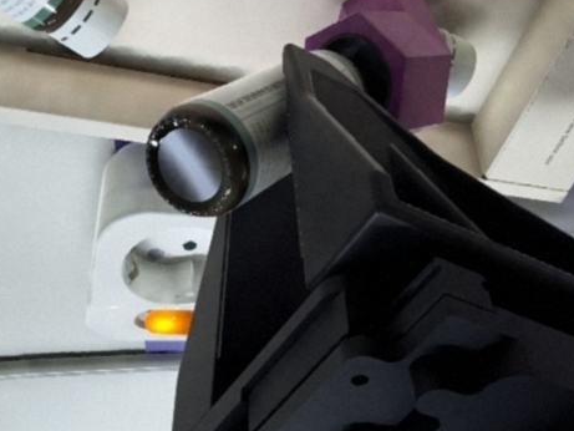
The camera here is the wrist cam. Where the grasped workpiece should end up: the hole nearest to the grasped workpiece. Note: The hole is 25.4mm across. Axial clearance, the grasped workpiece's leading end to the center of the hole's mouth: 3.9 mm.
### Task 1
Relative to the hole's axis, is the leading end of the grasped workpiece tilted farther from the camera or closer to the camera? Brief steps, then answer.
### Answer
Leading end at (340, 86)
50 mm back along its center line: (242, 138)
If it were straight, that would be at (206, 100)
The difference has a component of 26.5 px closer to the camera
At about 3.24 px/mm, that's 26.5 / 3.24 = 8.2 mm
Its back end leans asin(8.2 / 50) = 9° that way, so its leading end points farther from the camera
Answer: farther

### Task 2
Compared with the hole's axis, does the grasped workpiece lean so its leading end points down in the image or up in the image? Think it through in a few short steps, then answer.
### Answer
Leading end at (340, 86)
50 mm back along its center line: (242, 138)
If it were straight, that would be at (206, 100)
The difference has a component of 40.7 px down in the image
At about 4.53 px/mm, that's 40.7 / 4.53 = 9.0 mm
Its back end leans asin(9.0 / 50) = 10° that way, so its leading end points up in the image
Answer: up

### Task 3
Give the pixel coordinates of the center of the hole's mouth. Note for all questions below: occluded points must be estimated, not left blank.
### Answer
(349, 83)

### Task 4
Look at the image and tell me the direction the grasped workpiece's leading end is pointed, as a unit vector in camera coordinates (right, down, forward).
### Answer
[0.42, -0.24, 0.88]

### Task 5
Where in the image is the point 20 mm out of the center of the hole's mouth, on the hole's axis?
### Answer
(303, 87)

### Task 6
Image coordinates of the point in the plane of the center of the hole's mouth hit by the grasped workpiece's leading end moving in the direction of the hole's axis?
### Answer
(348, 85)

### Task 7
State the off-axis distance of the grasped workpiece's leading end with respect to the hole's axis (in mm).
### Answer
0.8 mm
